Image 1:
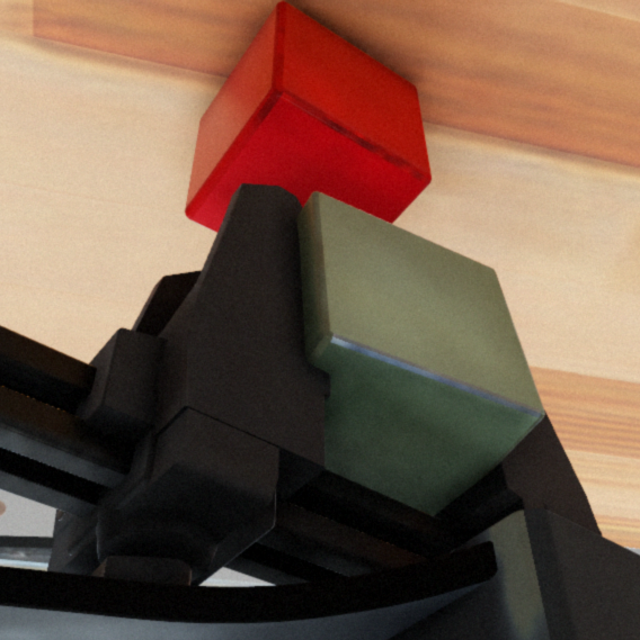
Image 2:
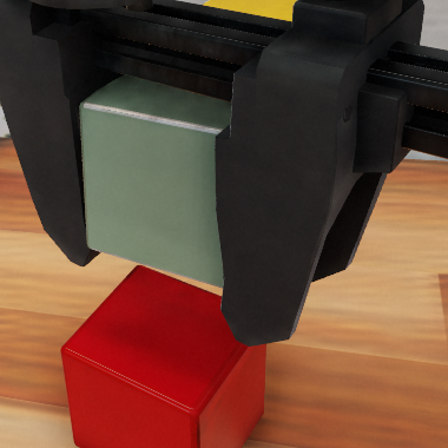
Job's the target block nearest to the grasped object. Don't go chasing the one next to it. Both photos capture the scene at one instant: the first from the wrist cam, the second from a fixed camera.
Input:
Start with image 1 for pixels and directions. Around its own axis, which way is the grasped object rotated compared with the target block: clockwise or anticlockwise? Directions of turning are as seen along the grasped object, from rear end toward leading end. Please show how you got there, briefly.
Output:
Across its leading end, its midline runs from x=262, y=269 to x=440, y=338
Matched to the target block, that would run from x=267, y=262 to x=435, y=344
So it's rolled about 5° anticlockwise
Answer: anticlockwise
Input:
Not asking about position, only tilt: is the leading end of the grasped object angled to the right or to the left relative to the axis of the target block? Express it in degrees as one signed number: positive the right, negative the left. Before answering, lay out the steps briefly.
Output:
Leading end at x=355, y=305
20 mm back along its center line: x=368, y=406
If it were straight, that would be at x=361, y=416
The difference has a component of 7.4 px to the right
At about 7.98 px/mm, that's 7.4 / 7.98 = 0.9 mm
Its rear end leans asin(0.9 / 20) = 3° that way, so its leading end points to the left
Answer: -3
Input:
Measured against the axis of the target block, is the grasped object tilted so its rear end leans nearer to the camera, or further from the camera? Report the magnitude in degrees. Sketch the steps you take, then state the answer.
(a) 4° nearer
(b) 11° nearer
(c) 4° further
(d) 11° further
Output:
If it were straight, the grasped object would be seen about 44° from end-on
It's seen about 40° from end-on
Its rear end leans 44 - 40 = 4° nearer to the camera, so its leading end points further from the camera
Answer: a
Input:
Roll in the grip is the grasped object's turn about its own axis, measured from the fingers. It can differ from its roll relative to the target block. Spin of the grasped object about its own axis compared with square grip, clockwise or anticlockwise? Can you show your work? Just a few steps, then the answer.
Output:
Across its leading end, its midline runs from x=262, y=269 to x=440, y=338
Square in the fingers, that would run from x=271, y=257 to x=431, y=348
So it's rolled about 9° anticlockwise
Answer: anticlockwise
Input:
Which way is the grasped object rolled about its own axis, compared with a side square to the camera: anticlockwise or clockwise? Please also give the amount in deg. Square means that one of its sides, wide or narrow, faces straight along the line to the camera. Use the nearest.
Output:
clockwise, 35°
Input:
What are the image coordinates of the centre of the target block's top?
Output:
x=306, y=200
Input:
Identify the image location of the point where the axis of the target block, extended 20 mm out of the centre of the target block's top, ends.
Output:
x=306, y=284
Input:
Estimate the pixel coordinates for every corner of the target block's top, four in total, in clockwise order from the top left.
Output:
x=274, y=86, x=436, y=181, x=332, y=292, x=180, y=219
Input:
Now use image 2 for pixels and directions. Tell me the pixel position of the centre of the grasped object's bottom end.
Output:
x=197, y=228
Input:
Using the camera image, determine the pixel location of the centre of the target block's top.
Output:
x=163, y=329
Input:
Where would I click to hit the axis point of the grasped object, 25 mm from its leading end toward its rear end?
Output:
x=200, y=101
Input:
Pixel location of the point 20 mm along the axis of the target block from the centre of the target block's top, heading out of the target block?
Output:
x=158, y=249
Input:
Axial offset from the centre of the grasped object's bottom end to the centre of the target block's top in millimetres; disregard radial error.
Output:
24.4 mm
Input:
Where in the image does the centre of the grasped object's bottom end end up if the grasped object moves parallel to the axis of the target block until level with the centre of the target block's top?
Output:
x=200, y=328
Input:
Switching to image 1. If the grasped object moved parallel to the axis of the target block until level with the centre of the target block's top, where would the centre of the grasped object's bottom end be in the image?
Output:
x=350, y=200
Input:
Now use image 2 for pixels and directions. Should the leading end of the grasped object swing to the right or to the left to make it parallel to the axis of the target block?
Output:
right
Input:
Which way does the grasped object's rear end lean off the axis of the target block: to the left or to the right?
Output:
right
